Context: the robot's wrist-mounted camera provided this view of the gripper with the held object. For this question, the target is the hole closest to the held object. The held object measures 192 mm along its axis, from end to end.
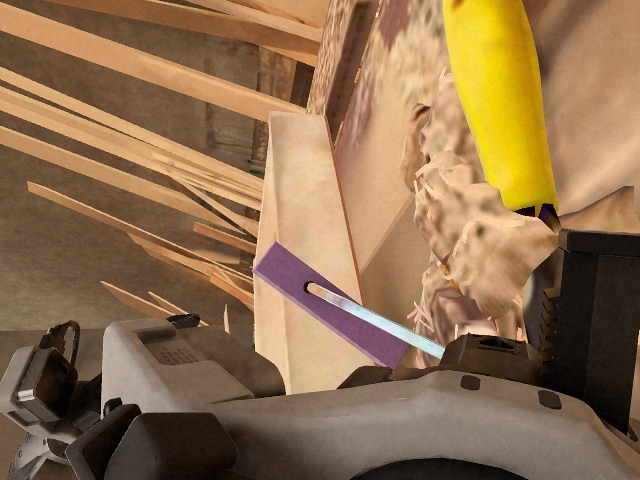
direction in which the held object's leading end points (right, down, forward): [-0.41, -0.09, 0.91]

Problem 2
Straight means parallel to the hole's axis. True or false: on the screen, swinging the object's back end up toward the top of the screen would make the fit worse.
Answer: False

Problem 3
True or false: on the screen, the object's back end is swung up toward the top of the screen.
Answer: False
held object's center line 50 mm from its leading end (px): (343, 303)
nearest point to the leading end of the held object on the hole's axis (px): (310, 287)

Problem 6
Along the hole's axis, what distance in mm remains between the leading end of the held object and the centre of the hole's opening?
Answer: Hard to tell when looking along the axis: probably 0 to 5 mm. A look from the side would settle it.
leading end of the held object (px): (310, 286)
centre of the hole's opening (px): (309, 287)
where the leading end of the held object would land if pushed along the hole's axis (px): (310, 286)
